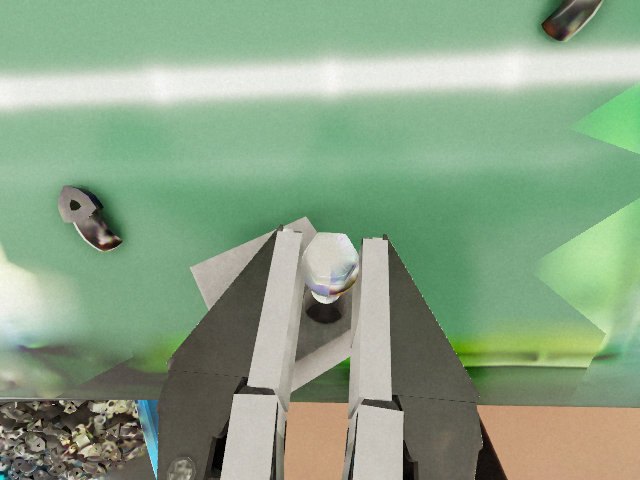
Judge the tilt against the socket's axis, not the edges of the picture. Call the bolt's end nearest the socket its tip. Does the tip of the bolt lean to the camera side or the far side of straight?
It leans to the far side, by 10°.
